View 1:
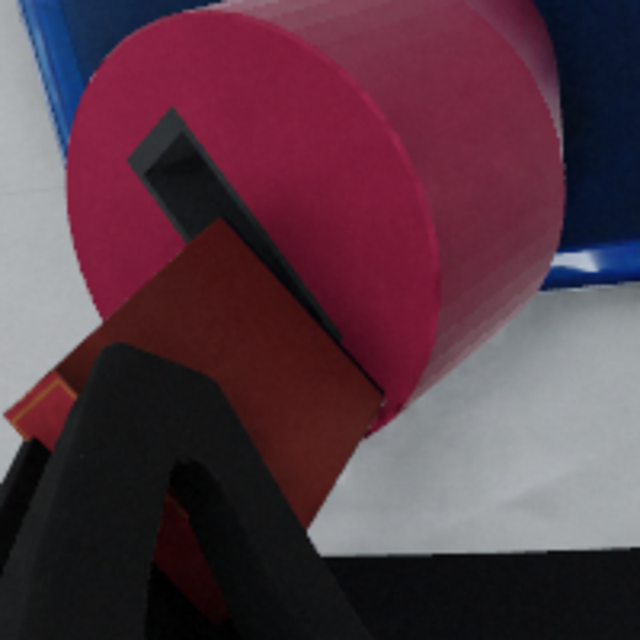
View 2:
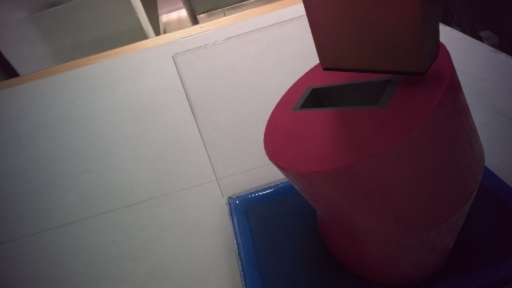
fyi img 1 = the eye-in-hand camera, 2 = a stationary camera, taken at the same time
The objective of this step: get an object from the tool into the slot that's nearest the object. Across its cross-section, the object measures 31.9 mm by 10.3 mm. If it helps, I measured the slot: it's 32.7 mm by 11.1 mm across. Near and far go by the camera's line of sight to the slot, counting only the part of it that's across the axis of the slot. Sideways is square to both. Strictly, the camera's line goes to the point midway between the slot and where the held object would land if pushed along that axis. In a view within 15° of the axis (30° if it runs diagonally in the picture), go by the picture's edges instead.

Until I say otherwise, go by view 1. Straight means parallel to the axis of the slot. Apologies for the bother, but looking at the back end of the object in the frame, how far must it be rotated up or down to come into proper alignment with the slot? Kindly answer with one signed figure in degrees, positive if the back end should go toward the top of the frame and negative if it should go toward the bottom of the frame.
+10.1°

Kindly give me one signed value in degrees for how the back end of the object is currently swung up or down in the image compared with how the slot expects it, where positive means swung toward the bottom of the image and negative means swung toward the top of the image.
+10.1°

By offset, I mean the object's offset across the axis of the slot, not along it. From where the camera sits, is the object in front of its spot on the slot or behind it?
in front

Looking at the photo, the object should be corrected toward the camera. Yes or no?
No

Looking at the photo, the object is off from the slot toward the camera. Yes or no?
Yes

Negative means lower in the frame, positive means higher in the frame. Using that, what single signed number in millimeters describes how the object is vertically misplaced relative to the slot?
-12.7 mm

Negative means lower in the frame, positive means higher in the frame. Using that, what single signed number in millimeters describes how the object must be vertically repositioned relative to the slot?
+12.7 mm

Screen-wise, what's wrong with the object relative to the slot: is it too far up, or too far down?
It's too far down on the screen.

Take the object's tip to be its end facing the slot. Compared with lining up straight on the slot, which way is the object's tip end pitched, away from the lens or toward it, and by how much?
Away from the lens, 10.8°

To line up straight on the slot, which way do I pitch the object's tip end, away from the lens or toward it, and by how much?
Toward the lens, 10.8°
